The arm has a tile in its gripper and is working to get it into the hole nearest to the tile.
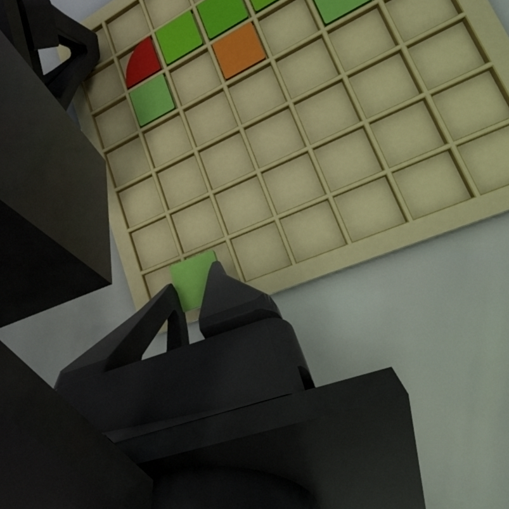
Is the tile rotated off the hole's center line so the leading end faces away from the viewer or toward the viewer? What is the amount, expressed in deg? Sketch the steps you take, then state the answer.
Leading end at (199, 281)
10 mm back along its center line: (192, 279)
If it were straight, that would be at (193, 281)
The difference has a component of 0.9 px away from the viewer
At about 1.97 px/mm, that's 0.9 / 1.97 = 0.5 mm
Its tail end leans asin(0.5 / 10) = 3° that way, so its leading end points toward the viewer
So: 3° toward
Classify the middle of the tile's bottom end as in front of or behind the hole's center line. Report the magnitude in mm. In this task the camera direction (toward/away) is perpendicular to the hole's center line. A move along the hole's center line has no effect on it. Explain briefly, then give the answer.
Leading end at (199, 281), hole at (211, 270)
Gap along the axis ≈ 23.5 mm
Pushed straight in, it lands at (212, 283)
Its miss has a component of 2.9 px toward the viewer
Scale that way ≈ 1.68 px/mm
Offset = 2.9 / 1.68 = 1.7 mm
So: 1.7 mm in front
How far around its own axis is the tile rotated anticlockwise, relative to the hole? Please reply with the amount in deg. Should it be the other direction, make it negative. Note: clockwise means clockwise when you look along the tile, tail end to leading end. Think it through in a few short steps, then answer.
Across its leading end, its midline runs from (193, 259) to (206, 305)
Matched to the hole, that would run from (192, 259) to (206, 305)
So it's rolled about 1° clockwise
So: -1
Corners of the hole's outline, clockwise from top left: (183, 257), (225, 240), (240, 283), (197, 299)
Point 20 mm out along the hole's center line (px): (200, 267)
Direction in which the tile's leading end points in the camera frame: [0.33, 0.15, 0.93]
